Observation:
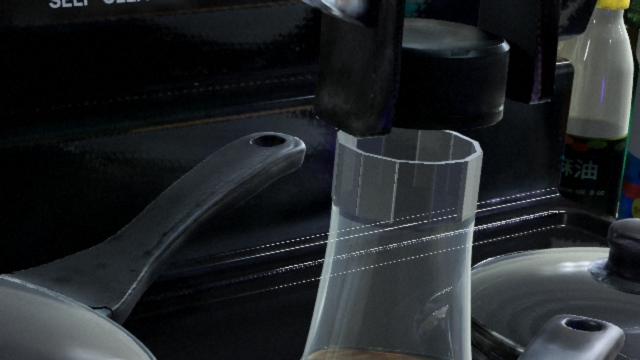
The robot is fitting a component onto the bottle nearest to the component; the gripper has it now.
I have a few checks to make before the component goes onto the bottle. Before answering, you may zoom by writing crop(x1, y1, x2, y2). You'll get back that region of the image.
crop(240, 0, 530, 290)
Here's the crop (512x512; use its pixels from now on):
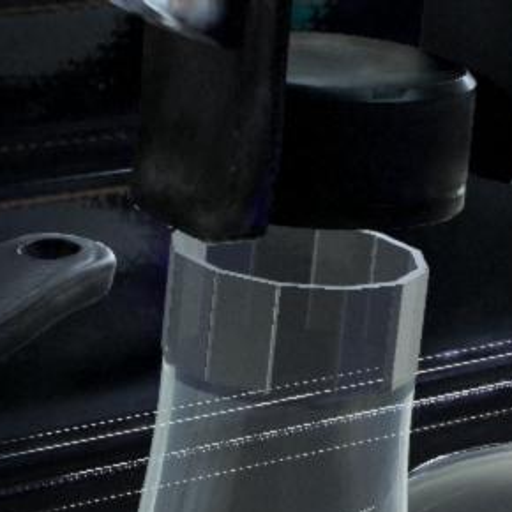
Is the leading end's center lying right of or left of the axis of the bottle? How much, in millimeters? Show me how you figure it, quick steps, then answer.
Leading end at (311, 201), bottle at (299, 251)
Gap along the axis ≈ 5.9 mm
Pushed straight on, it lands at (307, 243)
Its miss has a component of 6.8 px right
Scale that way ≈ 7.49 px/mm
Offset = 6.8 / 7.49 = 0.9 mm
Answer: 0.9 mm right
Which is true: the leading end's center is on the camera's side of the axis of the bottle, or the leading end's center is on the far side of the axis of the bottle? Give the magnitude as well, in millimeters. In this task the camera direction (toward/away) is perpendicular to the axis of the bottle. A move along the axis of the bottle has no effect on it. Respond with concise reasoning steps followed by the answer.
Leading end at (311, 201), bottle at (299, 251)
Gap along the axis ≈ 5.9 mm
Pushed straight on, it lands at (307, 243)
Its miss has a component of 8.8 px away from the camera
Scale that way ≈ 1.98 px/mm
Offset = 8.8 / 1.98 = 4.4 mm
Answer: 4.4 mm to the far side
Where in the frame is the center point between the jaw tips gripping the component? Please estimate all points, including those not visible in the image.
(343, 196)
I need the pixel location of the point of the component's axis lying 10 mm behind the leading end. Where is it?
(318, 128)
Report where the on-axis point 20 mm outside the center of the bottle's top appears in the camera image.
(314, 105)
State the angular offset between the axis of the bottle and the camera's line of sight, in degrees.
75
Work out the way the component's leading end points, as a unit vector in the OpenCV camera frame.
[-0.07, 0.95, 0.29]
